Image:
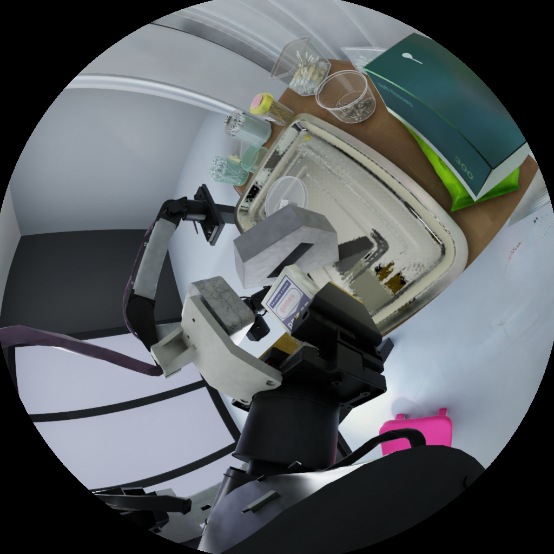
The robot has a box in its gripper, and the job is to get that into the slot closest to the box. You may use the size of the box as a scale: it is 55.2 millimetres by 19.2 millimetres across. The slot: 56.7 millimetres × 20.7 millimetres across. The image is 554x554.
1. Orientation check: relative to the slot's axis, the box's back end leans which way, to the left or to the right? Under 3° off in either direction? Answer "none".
Right
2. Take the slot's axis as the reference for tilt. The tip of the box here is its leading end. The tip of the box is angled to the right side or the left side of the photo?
It is angled to the left side.
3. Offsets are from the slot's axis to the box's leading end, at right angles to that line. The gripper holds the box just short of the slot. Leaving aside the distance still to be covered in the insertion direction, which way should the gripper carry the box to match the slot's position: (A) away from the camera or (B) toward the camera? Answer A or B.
B
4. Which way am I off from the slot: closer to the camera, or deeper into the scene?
Deeper into the scene.
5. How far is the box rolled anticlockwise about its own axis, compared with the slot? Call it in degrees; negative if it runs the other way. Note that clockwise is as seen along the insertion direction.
-1
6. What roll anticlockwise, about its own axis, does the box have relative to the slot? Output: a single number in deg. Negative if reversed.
-1
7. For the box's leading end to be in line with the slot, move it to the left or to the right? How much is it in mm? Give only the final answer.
21.7 mm right
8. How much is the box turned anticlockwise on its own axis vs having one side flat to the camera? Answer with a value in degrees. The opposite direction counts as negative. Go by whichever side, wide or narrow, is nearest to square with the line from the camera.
36
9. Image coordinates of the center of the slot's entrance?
(289, 261)
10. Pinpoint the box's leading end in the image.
(277, 284)
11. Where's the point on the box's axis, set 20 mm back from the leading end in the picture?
(289, 297)
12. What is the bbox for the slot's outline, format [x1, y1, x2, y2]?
[266, 242, 314, 278]
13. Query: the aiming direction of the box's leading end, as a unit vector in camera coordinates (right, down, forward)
[-0.65, -0.68, 0.34]
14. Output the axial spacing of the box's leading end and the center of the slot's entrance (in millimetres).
8.3
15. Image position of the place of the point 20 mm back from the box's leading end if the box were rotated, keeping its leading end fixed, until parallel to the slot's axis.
(285, 300)
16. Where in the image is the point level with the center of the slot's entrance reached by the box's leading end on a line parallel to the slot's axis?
(273, 277)
